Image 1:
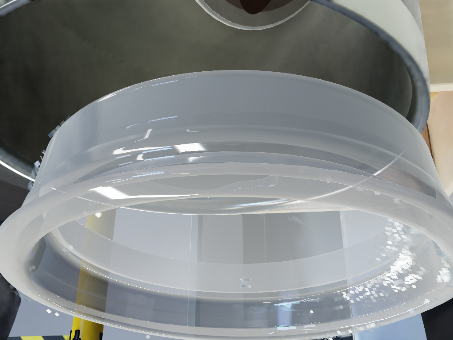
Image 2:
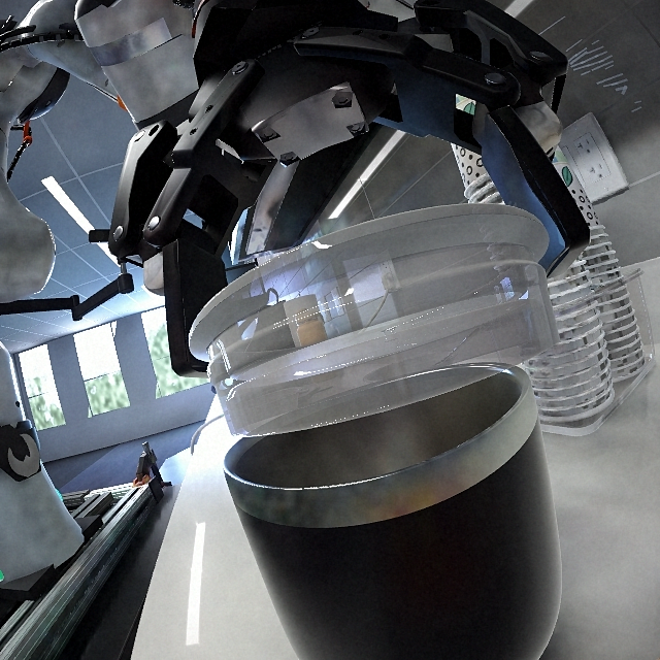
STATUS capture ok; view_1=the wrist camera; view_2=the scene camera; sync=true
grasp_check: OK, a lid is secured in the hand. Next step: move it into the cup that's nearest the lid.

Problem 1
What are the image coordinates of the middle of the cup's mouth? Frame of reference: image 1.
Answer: x=193, y=146

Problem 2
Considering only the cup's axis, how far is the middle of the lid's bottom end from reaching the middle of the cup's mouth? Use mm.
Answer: 6.3 mm

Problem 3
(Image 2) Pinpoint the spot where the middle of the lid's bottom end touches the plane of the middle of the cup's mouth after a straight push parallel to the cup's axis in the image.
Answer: x=401, y=415

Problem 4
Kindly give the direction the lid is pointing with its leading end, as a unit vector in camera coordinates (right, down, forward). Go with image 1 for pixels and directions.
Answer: [0.01, -0.85, 0.53]

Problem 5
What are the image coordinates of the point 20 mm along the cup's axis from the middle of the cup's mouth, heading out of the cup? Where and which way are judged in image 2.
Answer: x=350, y=334

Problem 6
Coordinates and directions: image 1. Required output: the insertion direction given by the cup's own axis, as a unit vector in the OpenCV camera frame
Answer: [0.00, -0.92, 0.40]

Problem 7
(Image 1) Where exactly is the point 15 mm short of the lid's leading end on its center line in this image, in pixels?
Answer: x=233, y=274

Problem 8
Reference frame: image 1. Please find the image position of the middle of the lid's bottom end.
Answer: x=233, y=199

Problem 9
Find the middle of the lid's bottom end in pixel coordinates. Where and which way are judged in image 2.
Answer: x=393, y=388

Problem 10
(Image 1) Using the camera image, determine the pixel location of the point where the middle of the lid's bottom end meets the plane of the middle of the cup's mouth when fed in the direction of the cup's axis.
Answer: x=233, y=169

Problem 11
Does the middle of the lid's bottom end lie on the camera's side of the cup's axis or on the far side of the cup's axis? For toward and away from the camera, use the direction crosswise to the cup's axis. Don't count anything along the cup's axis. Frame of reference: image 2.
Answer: camera's side

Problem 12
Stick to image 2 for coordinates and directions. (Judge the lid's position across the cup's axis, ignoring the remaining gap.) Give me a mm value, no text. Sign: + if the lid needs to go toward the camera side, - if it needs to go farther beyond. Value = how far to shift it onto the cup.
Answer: -11.1

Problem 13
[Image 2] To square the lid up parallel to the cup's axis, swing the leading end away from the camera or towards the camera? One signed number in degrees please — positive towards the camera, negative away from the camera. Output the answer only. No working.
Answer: -8

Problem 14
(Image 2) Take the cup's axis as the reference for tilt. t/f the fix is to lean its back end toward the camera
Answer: true

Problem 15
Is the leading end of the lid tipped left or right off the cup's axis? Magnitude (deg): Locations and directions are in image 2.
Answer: 0°

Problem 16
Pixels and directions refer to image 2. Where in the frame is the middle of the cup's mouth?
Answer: x=372, y=410

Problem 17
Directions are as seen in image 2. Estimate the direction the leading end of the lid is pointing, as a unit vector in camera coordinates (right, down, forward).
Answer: [0.26, 0.95, -0.16]

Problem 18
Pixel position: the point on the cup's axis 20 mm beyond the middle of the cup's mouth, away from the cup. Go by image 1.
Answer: x=189, y=257

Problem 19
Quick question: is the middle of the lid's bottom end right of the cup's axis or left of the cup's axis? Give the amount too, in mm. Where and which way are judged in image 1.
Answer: right, 7.6 mm
